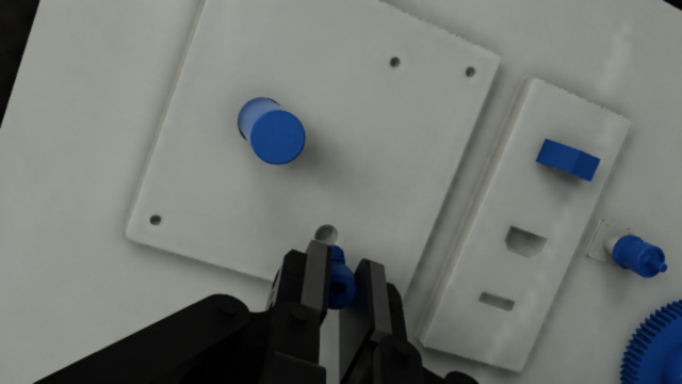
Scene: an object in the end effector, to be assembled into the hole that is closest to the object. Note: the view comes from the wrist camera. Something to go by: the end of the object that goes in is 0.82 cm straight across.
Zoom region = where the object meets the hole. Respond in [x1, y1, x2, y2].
[270, 200, 380, 310]
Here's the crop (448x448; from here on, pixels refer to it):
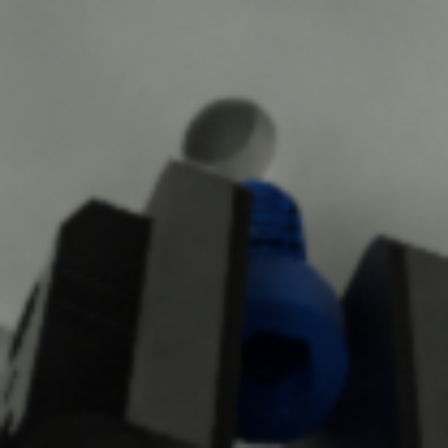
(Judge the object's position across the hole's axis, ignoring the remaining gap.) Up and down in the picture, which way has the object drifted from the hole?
Down
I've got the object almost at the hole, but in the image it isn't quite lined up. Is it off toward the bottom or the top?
bottom
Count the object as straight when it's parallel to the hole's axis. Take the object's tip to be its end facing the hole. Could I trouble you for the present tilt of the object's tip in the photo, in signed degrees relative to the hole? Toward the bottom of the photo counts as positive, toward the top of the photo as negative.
-5°
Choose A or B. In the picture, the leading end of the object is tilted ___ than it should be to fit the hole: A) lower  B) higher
B
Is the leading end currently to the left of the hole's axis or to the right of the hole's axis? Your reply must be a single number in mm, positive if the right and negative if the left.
-1.5
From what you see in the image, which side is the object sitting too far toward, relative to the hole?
The left
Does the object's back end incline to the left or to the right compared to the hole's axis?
Left
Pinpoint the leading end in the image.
(254, 221)
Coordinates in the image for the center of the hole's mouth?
(230, 145)
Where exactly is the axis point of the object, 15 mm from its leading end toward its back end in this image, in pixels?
(261, 297)
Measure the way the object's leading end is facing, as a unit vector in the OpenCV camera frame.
[-0.05, -0.32, 0.95]
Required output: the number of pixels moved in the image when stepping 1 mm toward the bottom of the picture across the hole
10.3
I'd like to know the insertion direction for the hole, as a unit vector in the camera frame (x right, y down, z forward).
[-0.23, -0.22, 0.95]
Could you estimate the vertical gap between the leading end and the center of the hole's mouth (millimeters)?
16.7
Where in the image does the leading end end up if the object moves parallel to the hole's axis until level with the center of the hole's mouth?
(215, 164)
